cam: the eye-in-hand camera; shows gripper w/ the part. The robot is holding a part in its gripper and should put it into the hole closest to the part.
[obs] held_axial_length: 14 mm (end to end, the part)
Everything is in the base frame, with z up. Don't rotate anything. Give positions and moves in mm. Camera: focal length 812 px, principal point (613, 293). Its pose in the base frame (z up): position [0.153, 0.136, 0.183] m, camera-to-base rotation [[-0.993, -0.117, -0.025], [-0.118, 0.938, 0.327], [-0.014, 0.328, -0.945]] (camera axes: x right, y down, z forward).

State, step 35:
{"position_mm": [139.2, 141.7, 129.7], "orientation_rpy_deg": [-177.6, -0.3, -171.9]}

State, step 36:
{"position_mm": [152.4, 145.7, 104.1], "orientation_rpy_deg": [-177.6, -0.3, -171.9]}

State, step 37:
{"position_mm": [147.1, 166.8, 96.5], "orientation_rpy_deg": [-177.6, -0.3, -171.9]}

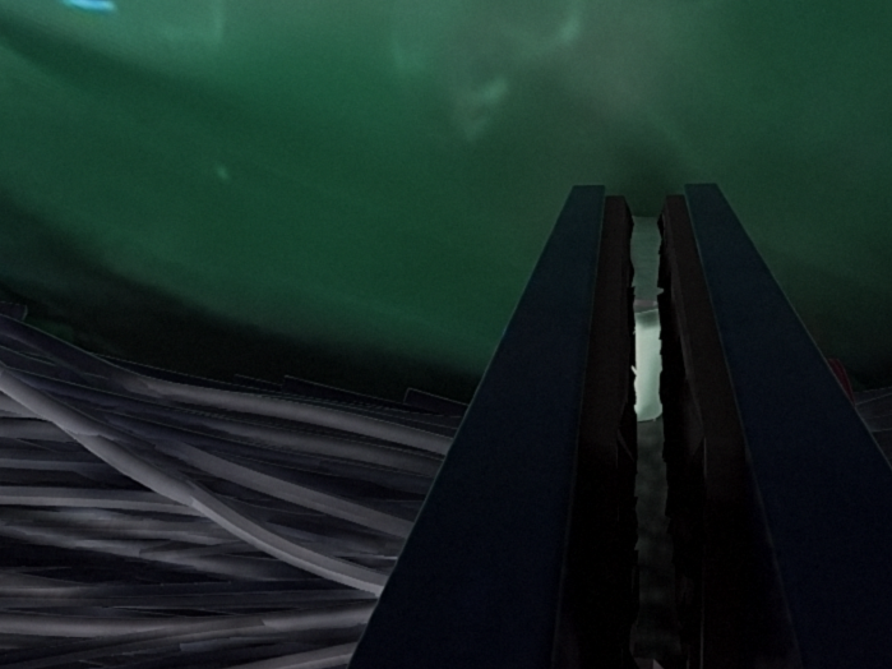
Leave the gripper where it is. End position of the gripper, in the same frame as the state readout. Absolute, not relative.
[147.1, 166.8, 96.5]

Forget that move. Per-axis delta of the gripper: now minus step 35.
[7.9, 25.1, -33.2]

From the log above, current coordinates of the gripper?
[147.1, 166.8, 96.5]
